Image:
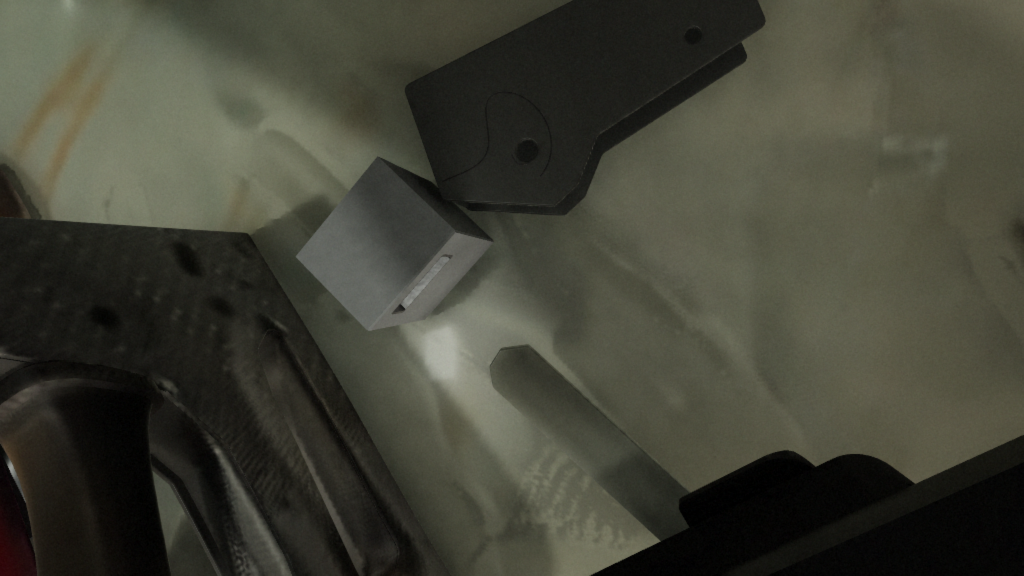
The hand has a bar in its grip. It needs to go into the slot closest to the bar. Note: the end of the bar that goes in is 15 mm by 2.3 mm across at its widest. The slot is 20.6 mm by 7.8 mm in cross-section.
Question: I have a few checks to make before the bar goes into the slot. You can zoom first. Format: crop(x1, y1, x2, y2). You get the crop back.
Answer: crop(320, 180, 670, 530)
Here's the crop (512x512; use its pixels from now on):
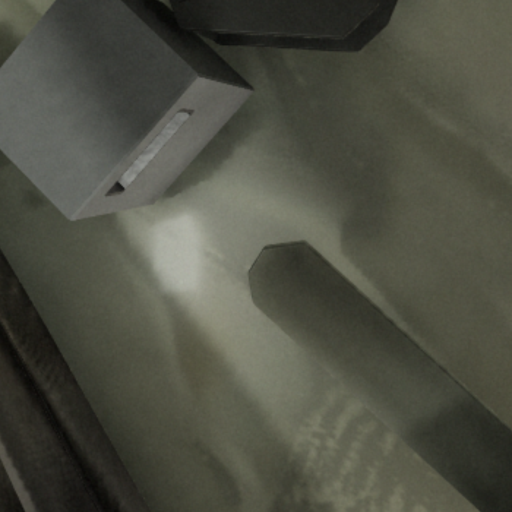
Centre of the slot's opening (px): [149, 152]
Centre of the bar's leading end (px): [257, 254]
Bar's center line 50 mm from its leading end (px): [462, 443]
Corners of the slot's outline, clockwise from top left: [178, 111], [191, 113], [123, 191], [106, 193]
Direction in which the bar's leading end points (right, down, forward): [-0.73, -0.68, 0.00]
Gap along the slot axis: 28.1 mm
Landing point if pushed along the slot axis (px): [149, 147]

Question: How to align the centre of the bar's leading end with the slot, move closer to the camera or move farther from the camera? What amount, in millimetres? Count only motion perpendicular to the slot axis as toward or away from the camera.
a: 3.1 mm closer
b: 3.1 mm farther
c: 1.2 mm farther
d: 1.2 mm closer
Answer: b

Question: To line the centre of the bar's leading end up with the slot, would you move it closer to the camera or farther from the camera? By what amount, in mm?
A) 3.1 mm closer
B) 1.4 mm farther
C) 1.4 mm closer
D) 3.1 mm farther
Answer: D

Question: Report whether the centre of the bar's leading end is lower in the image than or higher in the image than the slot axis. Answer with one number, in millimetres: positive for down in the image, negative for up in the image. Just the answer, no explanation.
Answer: -0.7

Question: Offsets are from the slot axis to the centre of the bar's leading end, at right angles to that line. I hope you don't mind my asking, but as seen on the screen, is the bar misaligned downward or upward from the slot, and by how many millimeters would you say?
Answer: Upward, 0.7 mm

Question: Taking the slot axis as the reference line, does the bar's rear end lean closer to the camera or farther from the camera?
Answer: Farther

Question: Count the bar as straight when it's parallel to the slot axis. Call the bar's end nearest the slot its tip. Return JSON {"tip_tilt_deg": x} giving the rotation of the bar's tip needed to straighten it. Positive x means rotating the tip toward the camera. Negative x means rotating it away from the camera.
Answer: {"tip_tilt_deg": -8}
